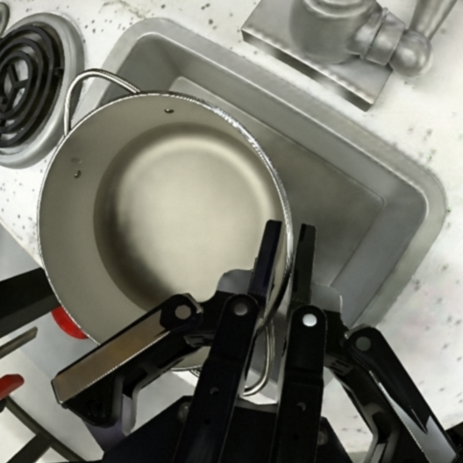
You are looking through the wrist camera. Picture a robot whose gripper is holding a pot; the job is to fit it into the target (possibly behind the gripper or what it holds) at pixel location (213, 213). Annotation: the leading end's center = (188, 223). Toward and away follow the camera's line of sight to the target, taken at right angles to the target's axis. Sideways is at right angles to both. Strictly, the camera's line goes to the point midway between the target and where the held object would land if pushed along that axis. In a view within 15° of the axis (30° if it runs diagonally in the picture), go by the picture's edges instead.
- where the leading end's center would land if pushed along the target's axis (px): (190, 222)
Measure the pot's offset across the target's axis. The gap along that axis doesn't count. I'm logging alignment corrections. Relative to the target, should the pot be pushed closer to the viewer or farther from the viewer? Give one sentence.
It should be pushed closer to the viewer.
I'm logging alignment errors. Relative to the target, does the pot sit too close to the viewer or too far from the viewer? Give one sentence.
It sits too far from the viewer.
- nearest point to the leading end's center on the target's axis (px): (211, 214)
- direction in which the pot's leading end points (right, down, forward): [0.12, -0.01, 0.99]
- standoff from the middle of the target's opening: 5 mm
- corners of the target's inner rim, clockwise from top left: (143, 27), (435, 201), (295, 393), (44, 218)
